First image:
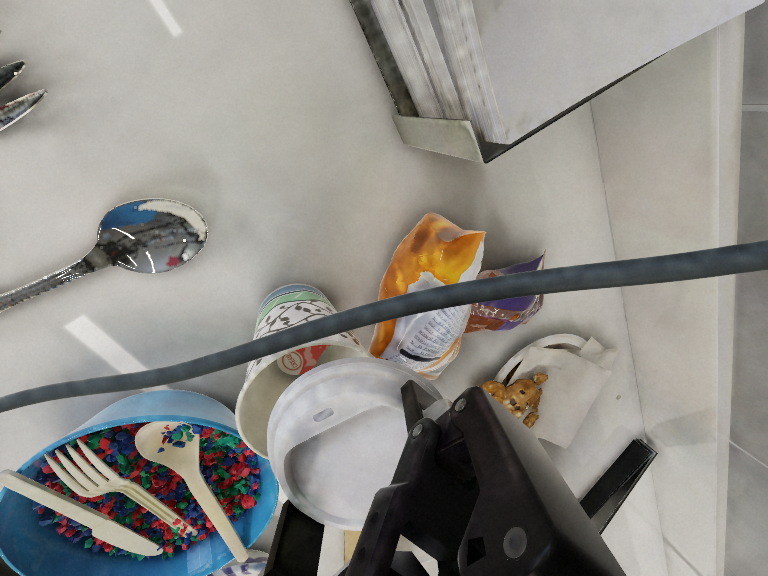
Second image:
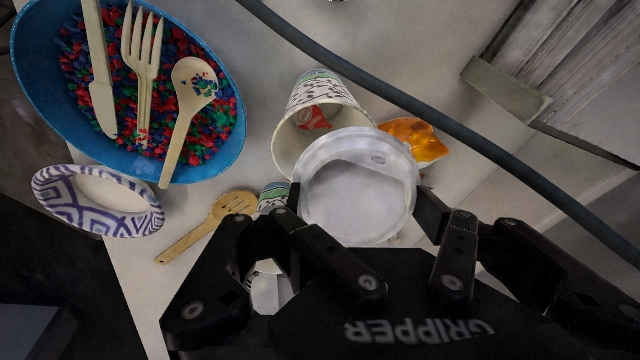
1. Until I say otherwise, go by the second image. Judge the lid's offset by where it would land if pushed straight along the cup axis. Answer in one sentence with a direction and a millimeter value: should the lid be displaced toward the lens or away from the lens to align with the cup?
It should be displaced 9 mm toward the lens.
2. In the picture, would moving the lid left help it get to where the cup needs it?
Yes
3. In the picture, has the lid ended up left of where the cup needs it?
No
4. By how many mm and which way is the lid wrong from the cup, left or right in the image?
16 mm right
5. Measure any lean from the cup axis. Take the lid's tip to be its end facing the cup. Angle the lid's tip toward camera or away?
toward
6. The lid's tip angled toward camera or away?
away
